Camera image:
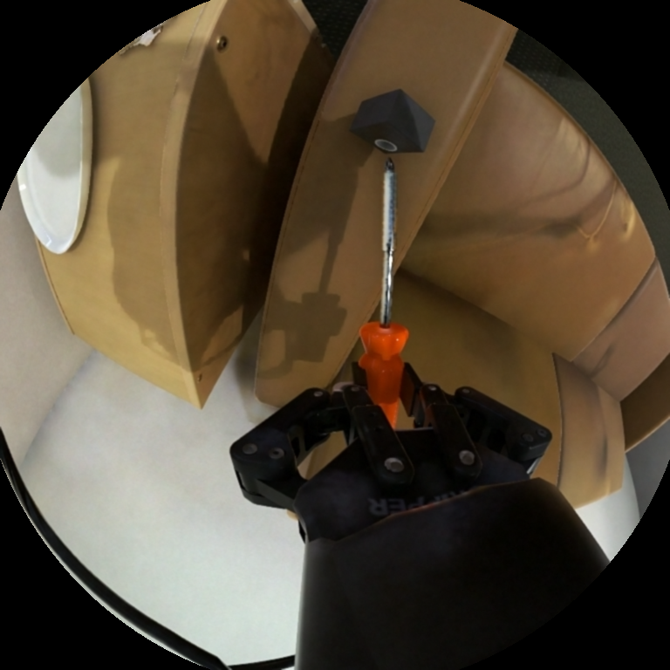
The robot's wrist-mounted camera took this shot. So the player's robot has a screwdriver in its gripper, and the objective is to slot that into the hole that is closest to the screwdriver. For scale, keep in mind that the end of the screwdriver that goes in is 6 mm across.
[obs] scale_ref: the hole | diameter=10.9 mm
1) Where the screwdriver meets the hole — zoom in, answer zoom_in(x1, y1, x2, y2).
zoom_in(330, 120, 430, 220)
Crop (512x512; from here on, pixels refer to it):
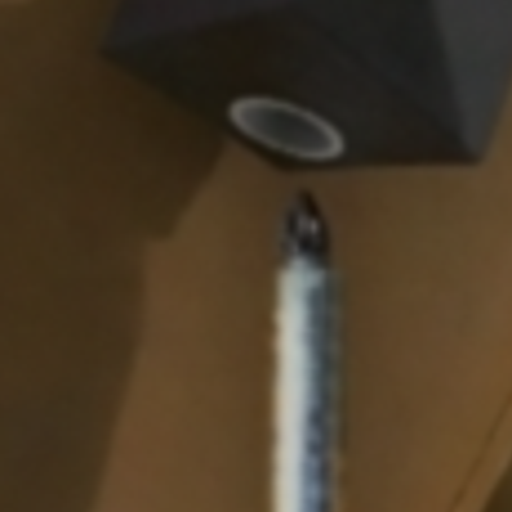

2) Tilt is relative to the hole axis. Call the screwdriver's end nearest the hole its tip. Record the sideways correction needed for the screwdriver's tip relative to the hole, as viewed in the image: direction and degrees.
Right, 19.1°

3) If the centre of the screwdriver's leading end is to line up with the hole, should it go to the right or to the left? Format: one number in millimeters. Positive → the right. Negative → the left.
-4.3

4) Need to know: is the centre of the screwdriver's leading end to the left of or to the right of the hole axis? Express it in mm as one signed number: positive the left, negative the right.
-4.3

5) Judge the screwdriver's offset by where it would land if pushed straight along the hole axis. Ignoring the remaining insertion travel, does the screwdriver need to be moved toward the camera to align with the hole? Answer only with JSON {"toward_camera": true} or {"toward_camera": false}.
{"toward_camera": true}

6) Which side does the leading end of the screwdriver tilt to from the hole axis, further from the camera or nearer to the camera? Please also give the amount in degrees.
Further, 2.4°

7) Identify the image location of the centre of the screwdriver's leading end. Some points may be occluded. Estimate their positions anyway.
(303, 190)

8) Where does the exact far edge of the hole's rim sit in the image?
(280, 145)

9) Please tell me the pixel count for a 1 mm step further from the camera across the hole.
3.4

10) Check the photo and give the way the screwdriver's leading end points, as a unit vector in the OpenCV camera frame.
[0.01, -0.94, -0.33]

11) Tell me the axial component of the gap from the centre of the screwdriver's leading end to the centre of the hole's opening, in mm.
4.1 mm

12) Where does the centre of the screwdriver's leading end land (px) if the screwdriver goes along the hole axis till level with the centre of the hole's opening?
(314, 161)
